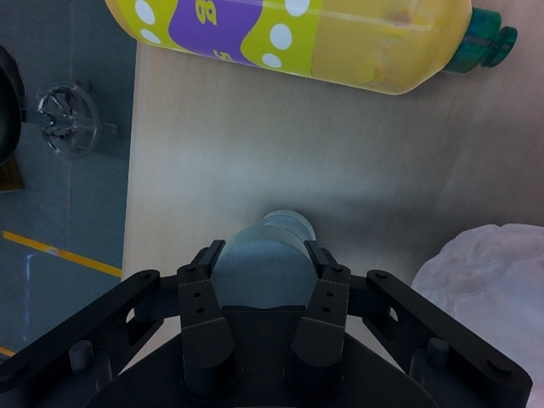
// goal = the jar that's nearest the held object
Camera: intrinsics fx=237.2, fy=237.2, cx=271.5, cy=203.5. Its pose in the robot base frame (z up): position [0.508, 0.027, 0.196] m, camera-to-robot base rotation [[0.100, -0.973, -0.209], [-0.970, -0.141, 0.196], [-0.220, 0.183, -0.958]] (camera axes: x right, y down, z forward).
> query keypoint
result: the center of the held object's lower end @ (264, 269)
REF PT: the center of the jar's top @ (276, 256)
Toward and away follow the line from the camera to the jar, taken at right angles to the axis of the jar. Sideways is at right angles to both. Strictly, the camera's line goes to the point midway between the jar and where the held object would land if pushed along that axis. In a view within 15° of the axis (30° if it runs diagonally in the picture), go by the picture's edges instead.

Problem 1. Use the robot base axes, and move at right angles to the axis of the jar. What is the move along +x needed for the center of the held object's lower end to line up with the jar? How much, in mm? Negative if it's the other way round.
-5.6
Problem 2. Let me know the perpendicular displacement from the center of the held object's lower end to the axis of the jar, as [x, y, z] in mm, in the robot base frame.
[-5.6, -0.8, 0.0]
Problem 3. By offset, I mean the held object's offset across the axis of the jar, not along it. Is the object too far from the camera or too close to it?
Too close to the camera, by 5.0 mm.
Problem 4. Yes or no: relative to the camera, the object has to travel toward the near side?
No
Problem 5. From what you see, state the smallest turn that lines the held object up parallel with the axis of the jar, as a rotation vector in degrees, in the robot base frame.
[-14, 0, 0]
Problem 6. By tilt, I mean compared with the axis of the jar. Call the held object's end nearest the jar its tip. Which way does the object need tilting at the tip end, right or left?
Right
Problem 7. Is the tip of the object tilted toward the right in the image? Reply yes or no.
no
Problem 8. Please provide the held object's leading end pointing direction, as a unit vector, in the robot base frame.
[0.00, 0.25, -0.97]
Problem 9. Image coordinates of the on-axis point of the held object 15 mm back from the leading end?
(264, 283)
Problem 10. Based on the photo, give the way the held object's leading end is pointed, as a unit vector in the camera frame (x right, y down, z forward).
[-0.02, -0.21, 0.98]
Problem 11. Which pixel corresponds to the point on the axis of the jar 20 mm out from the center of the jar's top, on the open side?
(269, 268)
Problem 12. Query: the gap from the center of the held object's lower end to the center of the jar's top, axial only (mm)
32.3 mm
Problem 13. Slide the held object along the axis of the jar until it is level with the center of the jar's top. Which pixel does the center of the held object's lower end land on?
(276, 248)
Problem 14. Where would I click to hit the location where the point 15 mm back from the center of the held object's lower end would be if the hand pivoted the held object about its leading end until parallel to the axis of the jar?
(257, 282)
